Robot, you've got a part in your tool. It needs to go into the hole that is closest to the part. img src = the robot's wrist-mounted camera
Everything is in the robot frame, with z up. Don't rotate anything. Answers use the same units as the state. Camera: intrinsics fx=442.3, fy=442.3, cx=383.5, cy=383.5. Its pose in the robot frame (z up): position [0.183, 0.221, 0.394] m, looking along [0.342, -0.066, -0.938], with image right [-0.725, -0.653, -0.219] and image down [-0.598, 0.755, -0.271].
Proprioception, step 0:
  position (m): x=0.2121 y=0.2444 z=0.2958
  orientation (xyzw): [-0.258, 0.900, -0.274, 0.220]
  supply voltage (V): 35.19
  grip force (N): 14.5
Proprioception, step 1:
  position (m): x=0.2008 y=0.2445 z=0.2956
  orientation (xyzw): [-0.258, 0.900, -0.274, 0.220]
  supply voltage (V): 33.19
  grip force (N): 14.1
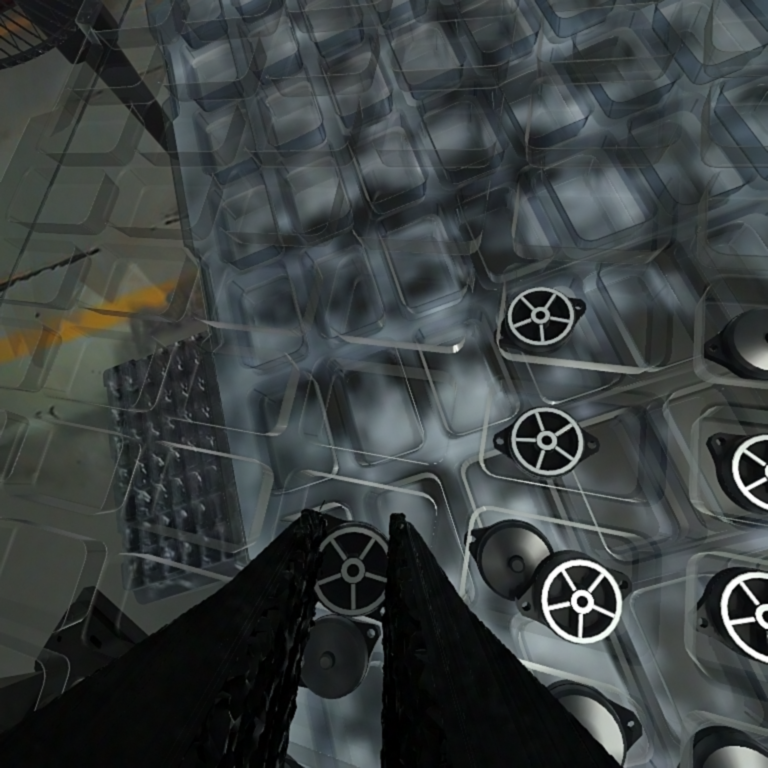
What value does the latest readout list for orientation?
[-0.258, 0.900, -0.274, 0.220]

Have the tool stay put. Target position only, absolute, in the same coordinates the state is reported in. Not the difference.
x=0.2008 y=0.2445 z=0.2956

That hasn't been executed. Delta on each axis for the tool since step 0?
x=-0.0113 y=0.0001 z=-0.0002
